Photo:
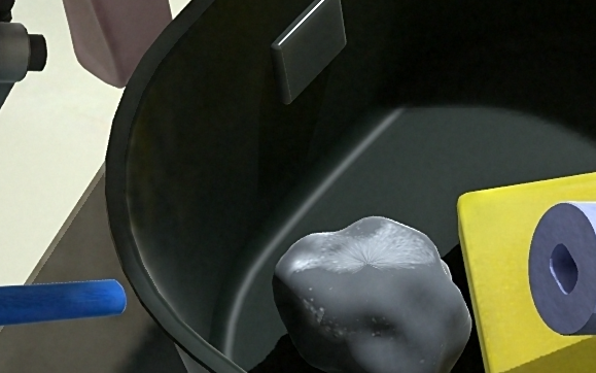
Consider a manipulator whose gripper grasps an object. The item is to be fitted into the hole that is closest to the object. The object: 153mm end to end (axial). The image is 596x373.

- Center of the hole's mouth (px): [563, 268]
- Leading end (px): [123, 296]
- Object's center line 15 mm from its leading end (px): [59, 301]
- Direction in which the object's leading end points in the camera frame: [0.92, -0.05, 0.40]
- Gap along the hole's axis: 119.7 mm
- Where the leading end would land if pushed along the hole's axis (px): [565, 290]
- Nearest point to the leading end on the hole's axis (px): [122, 272]
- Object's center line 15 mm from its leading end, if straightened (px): [60, 297]
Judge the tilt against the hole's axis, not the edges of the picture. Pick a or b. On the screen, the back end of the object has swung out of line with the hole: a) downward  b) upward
a
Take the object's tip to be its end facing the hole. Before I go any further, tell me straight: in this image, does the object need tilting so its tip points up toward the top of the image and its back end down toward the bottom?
No
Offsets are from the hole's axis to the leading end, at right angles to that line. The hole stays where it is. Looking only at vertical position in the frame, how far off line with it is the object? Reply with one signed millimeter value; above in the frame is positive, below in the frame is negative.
-5.5 mm
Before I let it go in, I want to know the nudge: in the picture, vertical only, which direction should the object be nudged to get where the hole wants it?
Up
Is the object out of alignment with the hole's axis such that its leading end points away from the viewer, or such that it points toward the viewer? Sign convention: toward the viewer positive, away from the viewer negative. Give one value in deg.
4
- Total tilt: 5°
